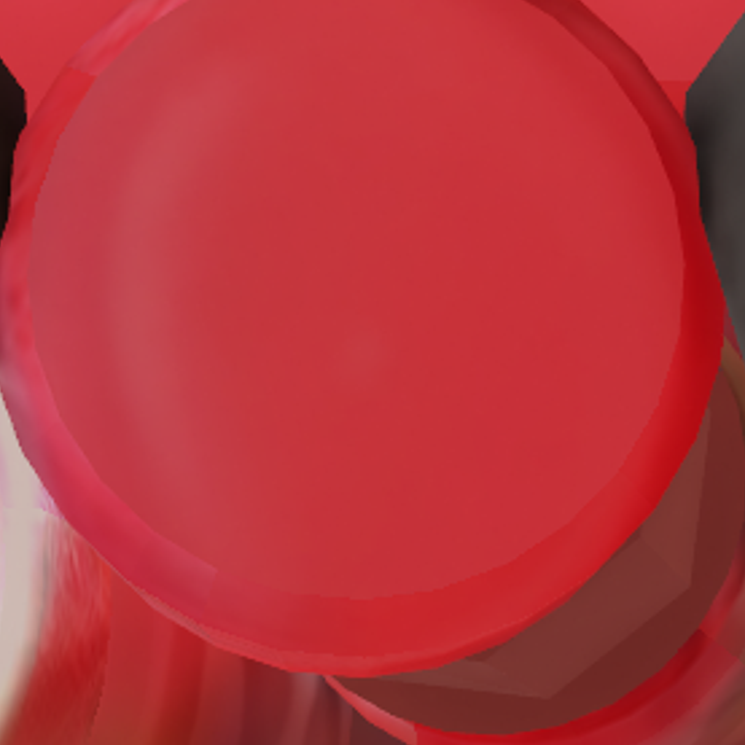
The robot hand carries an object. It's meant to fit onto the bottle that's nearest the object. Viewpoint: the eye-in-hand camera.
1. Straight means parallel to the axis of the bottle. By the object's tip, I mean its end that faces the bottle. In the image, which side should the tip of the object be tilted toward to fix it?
Right
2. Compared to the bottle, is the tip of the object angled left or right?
Left.
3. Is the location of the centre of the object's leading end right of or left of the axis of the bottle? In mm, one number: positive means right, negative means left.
-1.3
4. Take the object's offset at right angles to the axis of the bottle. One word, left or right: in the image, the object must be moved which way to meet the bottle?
right
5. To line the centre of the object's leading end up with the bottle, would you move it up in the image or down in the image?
Down
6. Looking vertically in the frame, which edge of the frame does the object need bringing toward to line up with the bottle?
The bottom edge
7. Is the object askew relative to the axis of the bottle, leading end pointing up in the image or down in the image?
Up
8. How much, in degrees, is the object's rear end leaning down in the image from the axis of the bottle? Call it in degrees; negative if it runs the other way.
3
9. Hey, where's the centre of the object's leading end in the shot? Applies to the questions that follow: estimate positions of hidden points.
(355, 351)
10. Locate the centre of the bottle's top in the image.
(418, 415)
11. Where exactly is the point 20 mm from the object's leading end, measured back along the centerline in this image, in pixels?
(356, 268)
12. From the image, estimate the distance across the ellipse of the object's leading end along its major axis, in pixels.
649 px
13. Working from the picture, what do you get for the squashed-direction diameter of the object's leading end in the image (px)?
636 px
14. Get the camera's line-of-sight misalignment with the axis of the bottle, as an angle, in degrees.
17°
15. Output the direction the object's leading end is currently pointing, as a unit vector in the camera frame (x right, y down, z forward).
[-0.01, 0.14, 0.99]
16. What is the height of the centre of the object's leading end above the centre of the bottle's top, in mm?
6.9 mm
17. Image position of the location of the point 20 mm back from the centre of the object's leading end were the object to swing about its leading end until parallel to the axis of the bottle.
(231, 241)
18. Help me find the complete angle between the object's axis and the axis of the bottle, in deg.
14°
